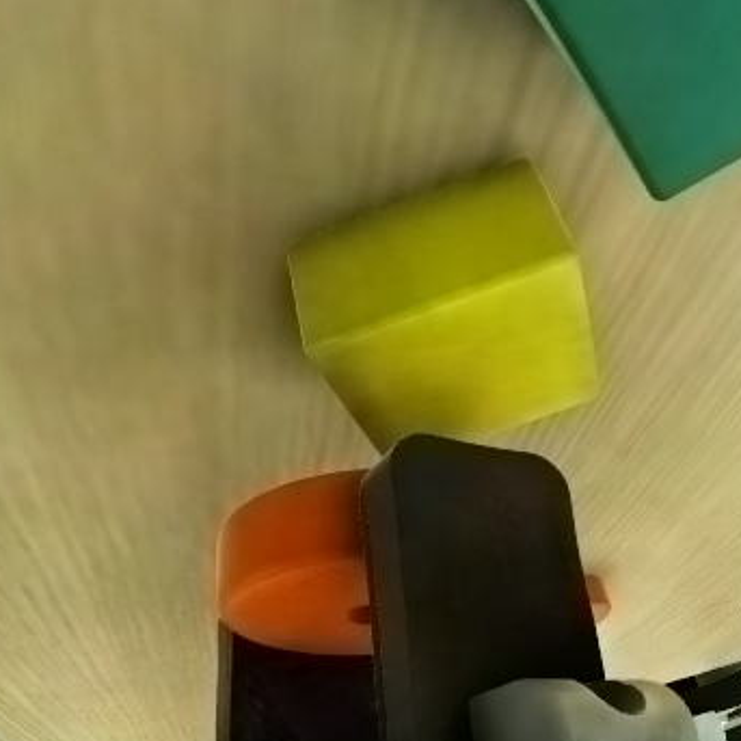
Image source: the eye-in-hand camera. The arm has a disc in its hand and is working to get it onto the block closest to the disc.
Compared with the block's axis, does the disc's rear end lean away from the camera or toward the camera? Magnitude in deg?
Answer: 1.4° toward
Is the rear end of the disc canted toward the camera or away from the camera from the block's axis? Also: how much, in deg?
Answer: 1.4° toward
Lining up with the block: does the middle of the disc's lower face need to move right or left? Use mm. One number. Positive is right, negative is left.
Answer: 16.7
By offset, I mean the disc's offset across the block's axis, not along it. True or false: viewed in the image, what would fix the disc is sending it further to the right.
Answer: True
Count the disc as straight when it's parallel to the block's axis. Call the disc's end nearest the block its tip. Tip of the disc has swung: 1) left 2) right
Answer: 2
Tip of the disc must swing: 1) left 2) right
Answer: 1
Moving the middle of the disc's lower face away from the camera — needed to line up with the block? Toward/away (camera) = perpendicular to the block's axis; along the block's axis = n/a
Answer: no
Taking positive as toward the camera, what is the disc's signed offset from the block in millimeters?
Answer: -10.4 mm
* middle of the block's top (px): [471, 379]
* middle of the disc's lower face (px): [369, 536]
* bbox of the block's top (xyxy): [301, 253, 603, 473]
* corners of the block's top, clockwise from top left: [301, 354], [580, 253], [603, 398], [389, 473]
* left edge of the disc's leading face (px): [225, 553]
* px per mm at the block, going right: 8.4
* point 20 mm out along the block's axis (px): [519, 530]
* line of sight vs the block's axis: 58.0°
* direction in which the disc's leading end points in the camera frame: [-0.07, -0.82, 0.57]
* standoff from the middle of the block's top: 11.6 mm
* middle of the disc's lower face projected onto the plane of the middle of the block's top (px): [351, 455]
